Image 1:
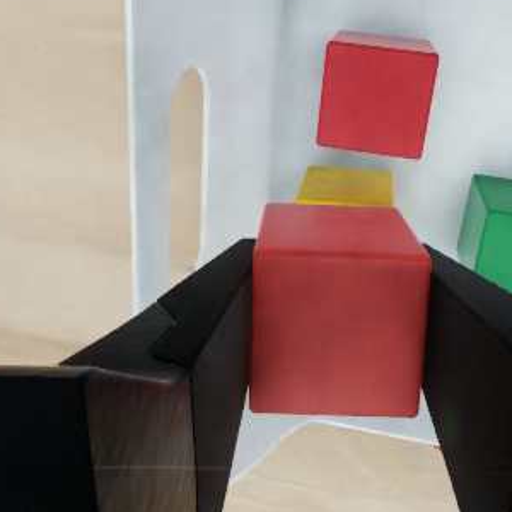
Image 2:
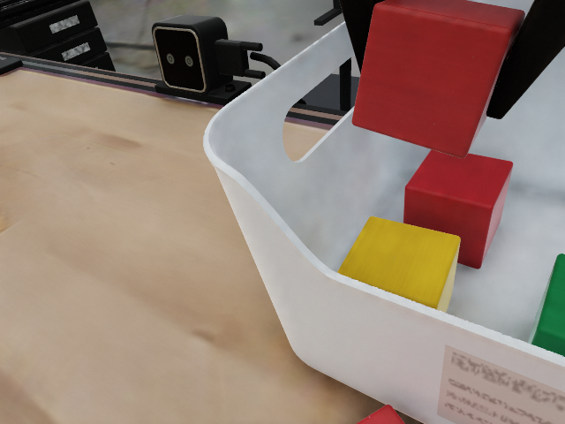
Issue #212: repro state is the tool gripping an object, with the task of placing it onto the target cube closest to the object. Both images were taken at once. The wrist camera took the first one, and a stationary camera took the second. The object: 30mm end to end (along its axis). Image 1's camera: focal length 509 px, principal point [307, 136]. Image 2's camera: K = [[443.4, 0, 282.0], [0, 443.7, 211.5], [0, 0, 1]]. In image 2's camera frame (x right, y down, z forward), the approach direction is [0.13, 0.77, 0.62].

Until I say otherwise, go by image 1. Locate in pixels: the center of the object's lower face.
[328, 267]
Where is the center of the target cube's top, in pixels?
[341, 247]
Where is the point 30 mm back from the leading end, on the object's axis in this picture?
[338, 338]
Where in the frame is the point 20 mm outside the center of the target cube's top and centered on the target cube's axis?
[334, 285]
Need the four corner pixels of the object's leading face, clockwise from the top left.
[264, 200], [399, 206], [389, 331], [260, 326]
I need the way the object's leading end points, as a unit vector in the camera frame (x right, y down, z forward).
[-0.01, -0.15, 0.99]
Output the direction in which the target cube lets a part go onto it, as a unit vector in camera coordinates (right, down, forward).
[0.15, -0.30, 0.94]
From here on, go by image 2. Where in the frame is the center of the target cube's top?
[399, 254]
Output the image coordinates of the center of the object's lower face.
[420, 123]
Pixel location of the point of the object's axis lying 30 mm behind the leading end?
[454, 7]
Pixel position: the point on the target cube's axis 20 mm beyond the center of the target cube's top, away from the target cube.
[401, 203]
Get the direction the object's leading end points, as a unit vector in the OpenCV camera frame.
[-0.09, 0.81, 0.58]
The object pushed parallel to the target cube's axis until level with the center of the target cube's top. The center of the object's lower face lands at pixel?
[413, 222]
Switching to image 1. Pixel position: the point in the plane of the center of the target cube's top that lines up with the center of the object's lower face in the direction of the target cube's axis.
[342, 200]
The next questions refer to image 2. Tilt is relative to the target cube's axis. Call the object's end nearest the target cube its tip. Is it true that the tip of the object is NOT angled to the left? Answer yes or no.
no
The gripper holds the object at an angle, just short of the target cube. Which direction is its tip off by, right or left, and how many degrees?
Left, 11 degrees
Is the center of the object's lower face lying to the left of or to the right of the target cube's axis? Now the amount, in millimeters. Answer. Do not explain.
right, 3.8 mm
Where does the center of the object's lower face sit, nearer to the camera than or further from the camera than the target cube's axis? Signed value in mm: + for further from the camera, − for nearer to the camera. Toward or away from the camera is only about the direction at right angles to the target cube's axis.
15.2
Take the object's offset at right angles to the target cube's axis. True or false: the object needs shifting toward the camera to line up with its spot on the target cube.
True
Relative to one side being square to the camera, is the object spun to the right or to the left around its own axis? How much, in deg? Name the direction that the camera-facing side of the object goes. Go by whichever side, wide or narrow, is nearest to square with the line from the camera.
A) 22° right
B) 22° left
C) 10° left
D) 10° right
C
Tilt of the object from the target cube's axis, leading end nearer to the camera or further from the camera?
nearer
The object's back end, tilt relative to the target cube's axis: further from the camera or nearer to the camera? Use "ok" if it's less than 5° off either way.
further
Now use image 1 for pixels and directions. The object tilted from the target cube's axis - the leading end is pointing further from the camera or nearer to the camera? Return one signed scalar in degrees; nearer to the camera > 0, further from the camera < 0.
-11
